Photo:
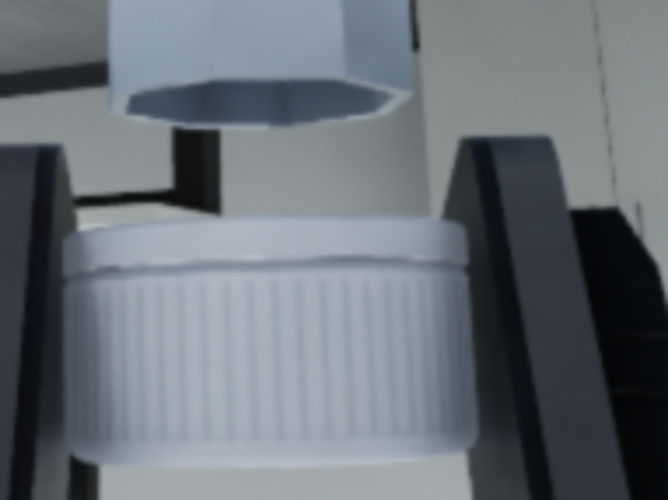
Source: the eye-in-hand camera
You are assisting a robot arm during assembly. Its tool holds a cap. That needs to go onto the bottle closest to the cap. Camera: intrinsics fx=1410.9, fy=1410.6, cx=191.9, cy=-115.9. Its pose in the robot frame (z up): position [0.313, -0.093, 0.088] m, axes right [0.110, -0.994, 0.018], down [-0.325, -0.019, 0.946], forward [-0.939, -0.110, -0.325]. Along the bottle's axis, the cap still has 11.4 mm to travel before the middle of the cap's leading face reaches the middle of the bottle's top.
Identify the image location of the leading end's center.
[262, 234]

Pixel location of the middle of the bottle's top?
[258, 104]

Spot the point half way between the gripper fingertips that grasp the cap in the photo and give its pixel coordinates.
[263, 256]

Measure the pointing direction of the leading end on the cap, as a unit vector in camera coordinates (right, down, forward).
[-0.02, -0.95, 0.32]

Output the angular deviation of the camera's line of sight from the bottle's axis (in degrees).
80°

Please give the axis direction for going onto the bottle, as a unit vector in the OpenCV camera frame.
[-0.02, -0.95, 0.32]

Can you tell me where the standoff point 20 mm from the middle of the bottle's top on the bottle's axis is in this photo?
[266, 343]

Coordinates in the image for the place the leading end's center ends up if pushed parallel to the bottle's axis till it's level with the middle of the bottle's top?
[258, 96]

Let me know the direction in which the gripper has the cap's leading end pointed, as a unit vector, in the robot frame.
[0.00, 0.00, -1.00]

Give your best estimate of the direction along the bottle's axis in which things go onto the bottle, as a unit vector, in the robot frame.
[0.00, 0.00, -1.00]

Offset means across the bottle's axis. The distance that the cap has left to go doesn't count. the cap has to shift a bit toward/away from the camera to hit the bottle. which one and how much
away, 4 mm

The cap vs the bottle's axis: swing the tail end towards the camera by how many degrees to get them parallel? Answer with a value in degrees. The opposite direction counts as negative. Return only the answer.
0

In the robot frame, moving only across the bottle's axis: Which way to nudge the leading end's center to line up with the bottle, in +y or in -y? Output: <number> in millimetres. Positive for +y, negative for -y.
-1
